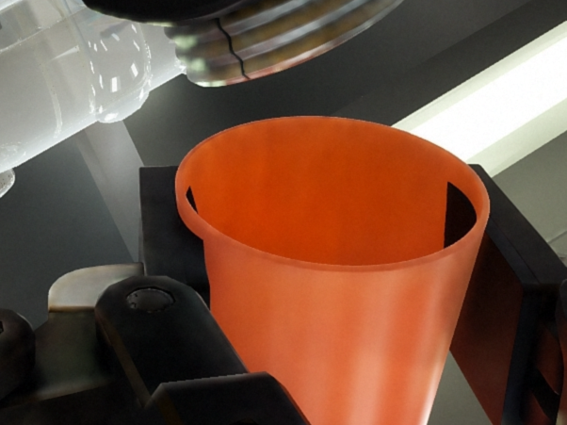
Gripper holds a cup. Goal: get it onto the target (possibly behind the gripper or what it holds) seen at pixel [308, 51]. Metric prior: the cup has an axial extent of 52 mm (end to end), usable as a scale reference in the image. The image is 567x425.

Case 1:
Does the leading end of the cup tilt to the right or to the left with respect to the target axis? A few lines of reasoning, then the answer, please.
Leading end at (329, 180)
30 mm back along its center line: (313, 363)
If it were straight, that would be at (414, 372)
The difference has a component of 90.9 px to the left
At about 7.21 px/mm, that's 90.9 / 7.21 = 12.6 mm
Its back end leans asin(12.6 / 30) = 25° that way, so its leading end points to the right
Answer: Right
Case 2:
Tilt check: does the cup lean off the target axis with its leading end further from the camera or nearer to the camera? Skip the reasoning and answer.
Nearer
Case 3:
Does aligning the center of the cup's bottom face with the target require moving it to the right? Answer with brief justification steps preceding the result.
Leading end at (329, 180), target at (308, 51)
Gap along the axis ≈ 16.4 mm
Pushed straight on, it lands at (280, 68)
Its miss has a component of 32.4 px to the left
Scale that way ≈ 7.94 px/mm
Offset = 32.4 / 7.94 = 4.1 mm
Answer: Yes
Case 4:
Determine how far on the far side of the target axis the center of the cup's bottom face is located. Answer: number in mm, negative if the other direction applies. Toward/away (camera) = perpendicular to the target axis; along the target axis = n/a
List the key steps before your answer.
Leading end at (329, 180), target at (308, 51)
Gap along the axis ≈ 16.4 mm
Pushed straight on, it lands at (280, 68)
Its miss has a component of 3.7 px nearer to the camera
Scale that way ≈ 1.57 px/mm
Offset = 3.7 / 1.57 = 2.4 mm
Answer: -2.4
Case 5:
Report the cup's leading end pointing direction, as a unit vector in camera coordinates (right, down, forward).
[-0.03, -0.88, -0.48]
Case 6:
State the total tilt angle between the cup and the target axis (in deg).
28°
